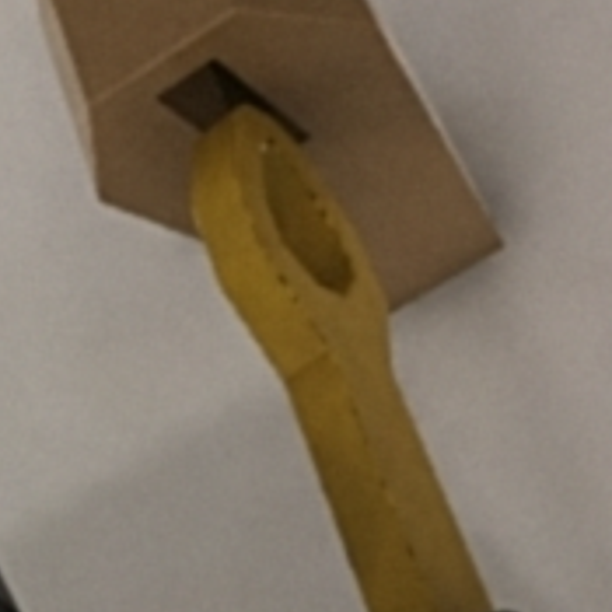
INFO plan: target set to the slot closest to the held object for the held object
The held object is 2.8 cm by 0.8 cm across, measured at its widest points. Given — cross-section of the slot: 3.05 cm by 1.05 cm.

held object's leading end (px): (237, 123)
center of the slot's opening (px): (236, 118)
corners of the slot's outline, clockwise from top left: (153, 97), (214, 57), (312, 137), (255, 172)
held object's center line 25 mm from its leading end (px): (295, 269)
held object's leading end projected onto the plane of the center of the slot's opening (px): (235, 119)

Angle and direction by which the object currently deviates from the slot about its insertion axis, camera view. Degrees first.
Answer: 10° counterclockwise

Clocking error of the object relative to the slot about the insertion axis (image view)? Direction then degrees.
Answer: CCW 10 deg

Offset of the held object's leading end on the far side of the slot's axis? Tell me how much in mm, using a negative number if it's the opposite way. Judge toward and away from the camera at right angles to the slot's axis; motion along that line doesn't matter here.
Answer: 0

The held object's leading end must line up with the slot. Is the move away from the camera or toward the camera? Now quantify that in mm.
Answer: 0 mm

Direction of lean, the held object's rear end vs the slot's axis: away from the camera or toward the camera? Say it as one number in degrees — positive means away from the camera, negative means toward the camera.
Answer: -3

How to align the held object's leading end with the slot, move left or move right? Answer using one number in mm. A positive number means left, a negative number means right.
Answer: 0
